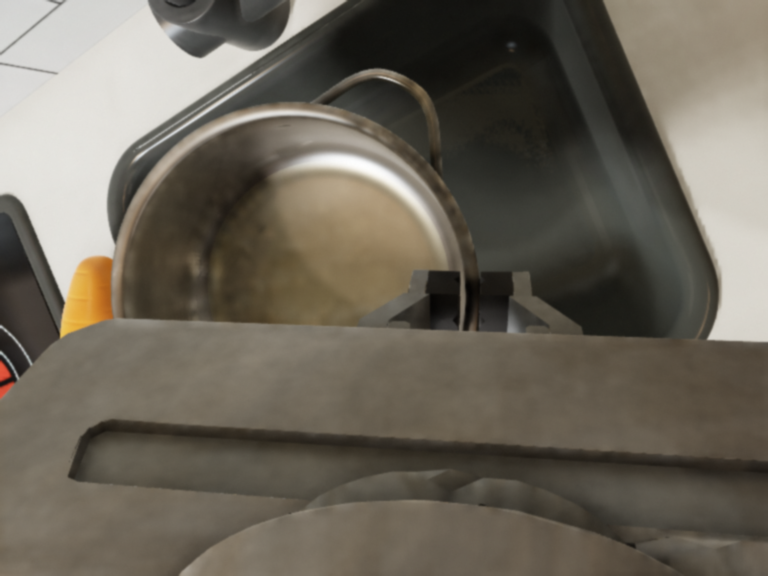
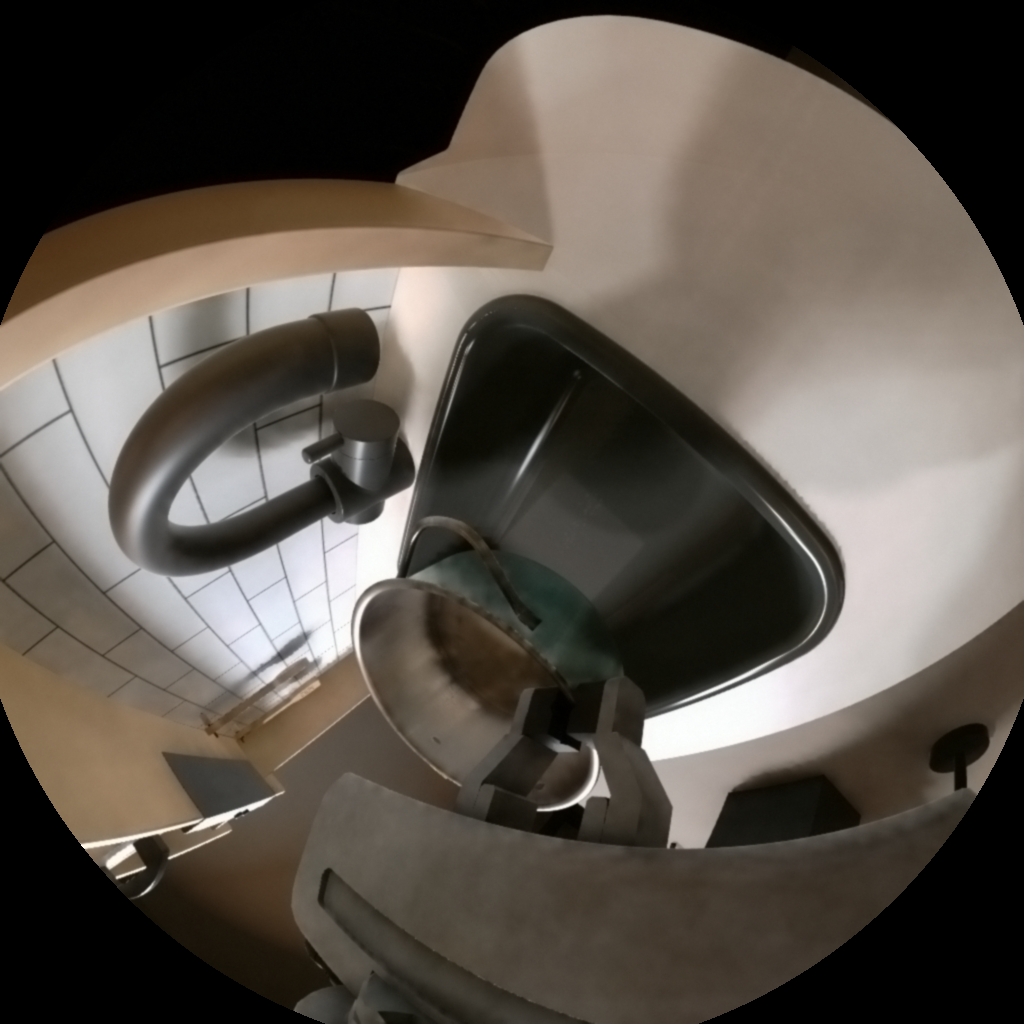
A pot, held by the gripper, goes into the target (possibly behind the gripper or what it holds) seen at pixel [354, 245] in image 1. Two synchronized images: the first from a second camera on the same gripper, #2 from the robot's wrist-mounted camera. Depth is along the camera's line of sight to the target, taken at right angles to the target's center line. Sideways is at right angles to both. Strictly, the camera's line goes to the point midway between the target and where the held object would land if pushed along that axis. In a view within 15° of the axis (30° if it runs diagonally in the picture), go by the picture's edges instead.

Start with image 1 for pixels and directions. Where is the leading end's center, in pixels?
[326, 286]
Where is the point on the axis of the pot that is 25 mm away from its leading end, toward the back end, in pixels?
[309, 290]
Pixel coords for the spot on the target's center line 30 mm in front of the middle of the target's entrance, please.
[321, 254]
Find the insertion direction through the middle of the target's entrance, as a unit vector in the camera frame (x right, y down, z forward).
[0.37, -0.17, 0.91]
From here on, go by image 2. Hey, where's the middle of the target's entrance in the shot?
[531, 602]
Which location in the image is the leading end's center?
[518, 648]
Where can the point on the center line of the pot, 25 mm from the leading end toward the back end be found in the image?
[490, 678]
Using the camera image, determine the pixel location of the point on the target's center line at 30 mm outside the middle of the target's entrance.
[492, 641]
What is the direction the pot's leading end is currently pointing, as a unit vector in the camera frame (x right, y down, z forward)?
[0.51, -0.27, 0.82]
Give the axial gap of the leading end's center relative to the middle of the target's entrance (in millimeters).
18.5
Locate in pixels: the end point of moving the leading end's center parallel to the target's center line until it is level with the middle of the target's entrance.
[539, 625]
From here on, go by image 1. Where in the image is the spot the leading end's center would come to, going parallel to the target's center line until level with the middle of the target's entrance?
[346, 278]
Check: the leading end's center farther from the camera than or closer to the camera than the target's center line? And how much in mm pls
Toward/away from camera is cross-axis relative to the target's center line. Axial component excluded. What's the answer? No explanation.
8.3 mm farther
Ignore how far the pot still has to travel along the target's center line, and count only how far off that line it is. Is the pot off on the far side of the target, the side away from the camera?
Yes
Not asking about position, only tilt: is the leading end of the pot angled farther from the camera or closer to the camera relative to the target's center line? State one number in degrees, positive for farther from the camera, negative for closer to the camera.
+14
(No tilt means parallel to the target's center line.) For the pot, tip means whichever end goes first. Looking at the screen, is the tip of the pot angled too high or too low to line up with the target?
Too low
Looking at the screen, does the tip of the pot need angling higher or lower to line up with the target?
Higher
